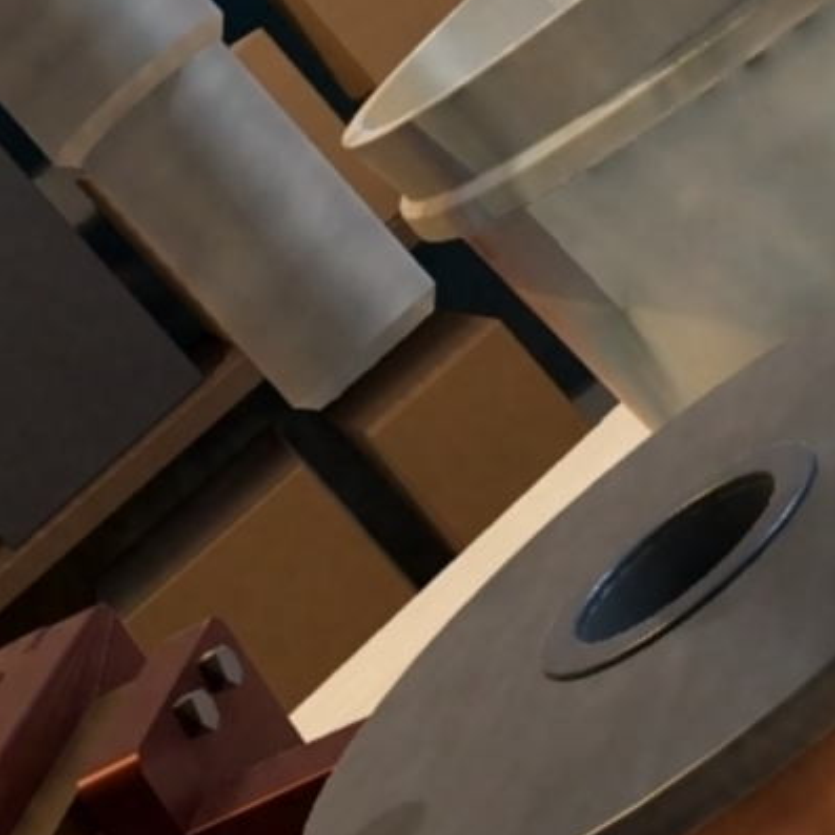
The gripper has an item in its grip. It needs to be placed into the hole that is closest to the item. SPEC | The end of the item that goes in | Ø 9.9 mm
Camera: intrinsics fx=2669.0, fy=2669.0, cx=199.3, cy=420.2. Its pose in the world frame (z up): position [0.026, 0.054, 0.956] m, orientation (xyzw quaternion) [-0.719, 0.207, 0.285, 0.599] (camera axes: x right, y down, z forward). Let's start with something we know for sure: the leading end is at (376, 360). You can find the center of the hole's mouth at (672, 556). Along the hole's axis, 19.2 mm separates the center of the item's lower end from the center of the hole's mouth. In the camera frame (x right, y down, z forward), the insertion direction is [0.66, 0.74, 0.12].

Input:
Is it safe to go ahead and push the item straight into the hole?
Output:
Not yet. Tilt the item's upper end 7° toward the camera, pivoting on its leading end. Move the item 5 mm right and 3 mm away from the camera. Then guide it straight in.
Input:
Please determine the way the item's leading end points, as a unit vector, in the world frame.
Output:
[0.02, -0.13, -0.99]
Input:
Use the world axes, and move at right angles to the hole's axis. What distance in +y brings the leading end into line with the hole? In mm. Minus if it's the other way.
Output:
3
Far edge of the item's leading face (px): (376, 357)
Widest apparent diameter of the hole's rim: 252 px
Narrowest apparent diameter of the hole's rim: 69 px
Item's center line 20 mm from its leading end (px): (125, 75)
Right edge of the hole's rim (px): (769, 473)
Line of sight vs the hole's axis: 74°
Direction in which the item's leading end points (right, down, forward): [0.66, 0.75, -0.01]
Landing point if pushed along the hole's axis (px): (609, 627)
